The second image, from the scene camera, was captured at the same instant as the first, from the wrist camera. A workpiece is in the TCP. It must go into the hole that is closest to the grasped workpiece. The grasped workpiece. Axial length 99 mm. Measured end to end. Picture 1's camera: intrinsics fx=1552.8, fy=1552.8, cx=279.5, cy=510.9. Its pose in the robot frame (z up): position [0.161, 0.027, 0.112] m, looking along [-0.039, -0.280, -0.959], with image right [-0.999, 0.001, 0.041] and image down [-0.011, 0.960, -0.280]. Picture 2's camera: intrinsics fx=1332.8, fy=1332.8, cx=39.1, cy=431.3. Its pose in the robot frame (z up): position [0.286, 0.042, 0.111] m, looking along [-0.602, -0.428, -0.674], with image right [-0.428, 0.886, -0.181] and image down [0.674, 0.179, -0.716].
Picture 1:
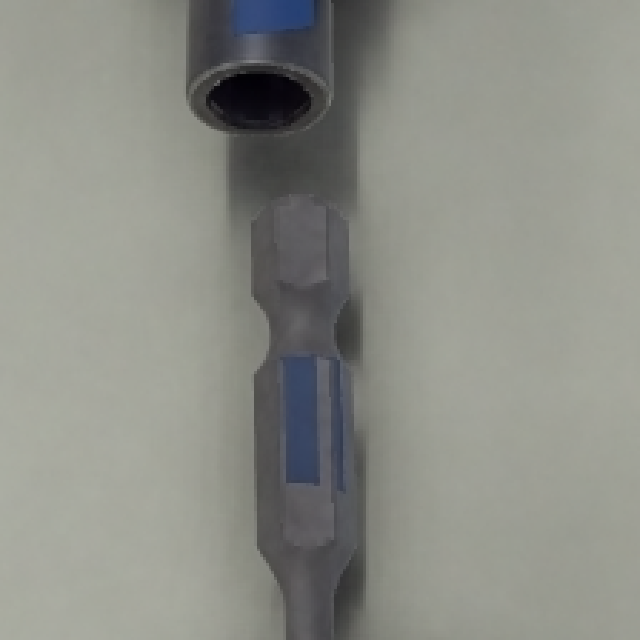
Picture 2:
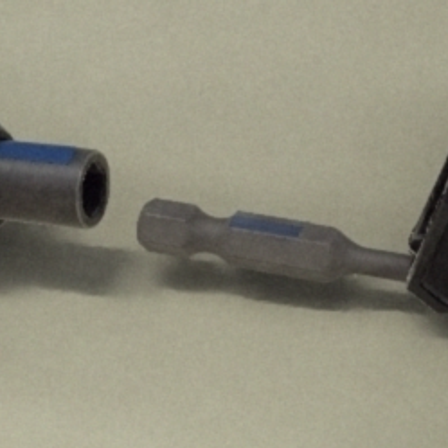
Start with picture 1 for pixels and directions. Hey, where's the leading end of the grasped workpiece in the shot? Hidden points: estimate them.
(299, 208)
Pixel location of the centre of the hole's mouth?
(259, 102)
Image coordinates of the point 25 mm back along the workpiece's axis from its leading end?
(307, 543)
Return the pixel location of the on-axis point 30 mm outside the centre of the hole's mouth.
(258, 513)
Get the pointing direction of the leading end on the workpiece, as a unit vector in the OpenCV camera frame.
[-0.02, -0.98, 0.21]
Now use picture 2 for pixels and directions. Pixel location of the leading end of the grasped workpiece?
(143, 223)
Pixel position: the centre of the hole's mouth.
(94, 190)
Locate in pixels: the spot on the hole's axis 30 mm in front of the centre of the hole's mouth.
(320, 214)
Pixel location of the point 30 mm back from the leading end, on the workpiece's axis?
(368, 261)
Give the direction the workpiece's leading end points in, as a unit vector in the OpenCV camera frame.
[-0.91, -0.22, 0.36]
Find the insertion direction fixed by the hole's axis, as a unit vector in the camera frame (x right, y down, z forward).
[-0.89, -0.18, 0.43]
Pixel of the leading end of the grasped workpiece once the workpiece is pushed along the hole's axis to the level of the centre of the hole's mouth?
(111, 219)
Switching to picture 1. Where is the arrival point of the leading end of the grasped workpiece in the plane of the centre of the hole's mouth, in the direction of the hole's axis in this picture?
(298, 152)
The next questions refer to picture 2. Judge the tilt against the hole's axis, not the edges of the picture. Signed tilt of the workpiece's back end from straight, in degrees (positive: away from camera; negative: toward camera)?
+3.6°
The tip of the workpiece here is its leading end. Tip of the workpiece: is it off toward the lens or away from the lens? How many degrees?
Toward the lens, 3.6°
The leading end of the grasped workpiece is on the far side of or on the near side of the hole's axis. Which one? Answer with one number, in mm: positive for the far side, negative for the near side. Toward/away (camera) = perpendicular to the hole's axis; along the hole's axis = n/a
6.6
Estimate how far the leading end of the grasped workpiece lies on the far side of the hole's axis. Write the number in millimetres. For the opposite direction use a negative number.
6.6
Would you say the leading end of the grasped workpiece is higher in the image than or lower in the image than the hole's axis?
Lower
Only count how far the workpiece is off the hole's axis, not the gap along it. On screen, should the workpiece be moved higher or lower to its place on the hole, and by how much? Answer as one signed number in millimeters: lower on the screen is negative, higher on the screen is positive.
+3.6 mm
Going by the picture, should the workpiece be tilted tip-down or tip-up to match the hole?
tip-down
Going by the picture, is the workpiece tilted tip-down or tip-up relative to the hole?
tip-up
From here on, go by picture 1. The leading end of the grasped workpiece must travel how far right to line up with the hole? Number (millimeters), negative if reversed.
-2.8
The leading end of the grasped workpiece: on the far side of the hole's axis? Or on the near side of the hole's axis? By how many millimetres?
Far side, 7.0 mm
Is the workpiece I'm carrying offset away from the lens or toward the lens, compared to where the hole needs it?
It's offset away from the lens.
